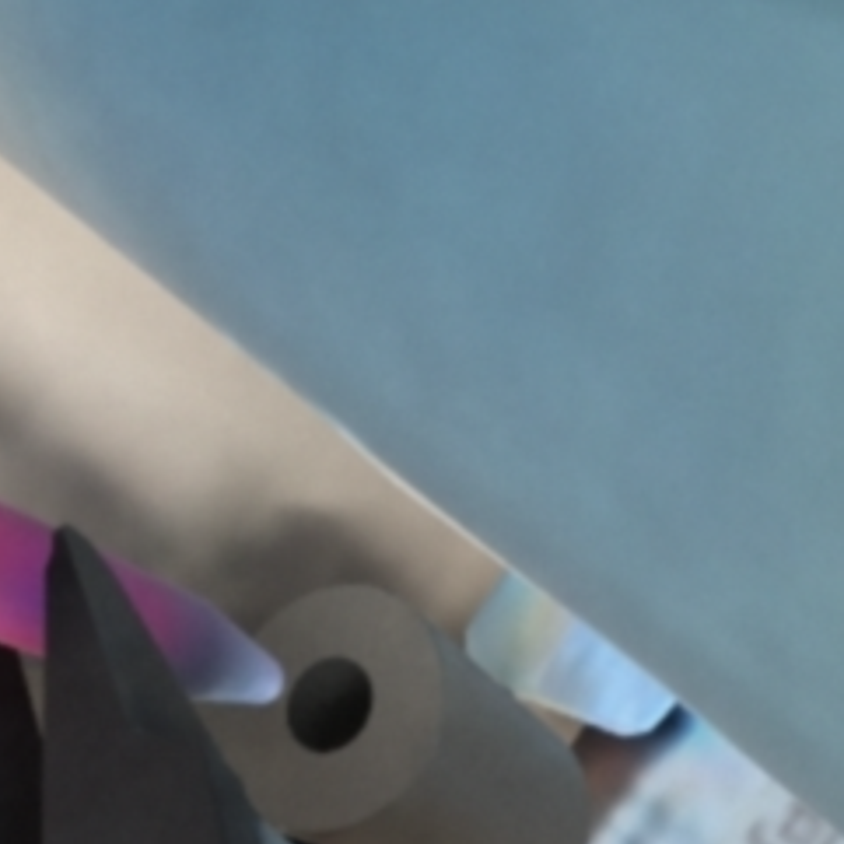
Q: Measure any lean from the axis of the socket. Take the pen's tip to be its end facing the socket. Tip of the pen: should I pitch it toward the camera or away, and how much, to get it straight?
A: Toward, 10°

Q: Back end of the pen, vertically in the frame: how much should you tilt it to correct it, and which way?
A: 6°, up

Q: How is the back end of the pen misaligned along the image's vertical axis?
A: Tilted down

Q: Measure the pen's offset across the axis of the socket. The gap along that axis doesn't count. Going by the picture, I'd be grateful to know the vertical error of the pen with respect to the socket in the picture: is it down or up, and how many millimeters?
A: Down, 2.0 mm
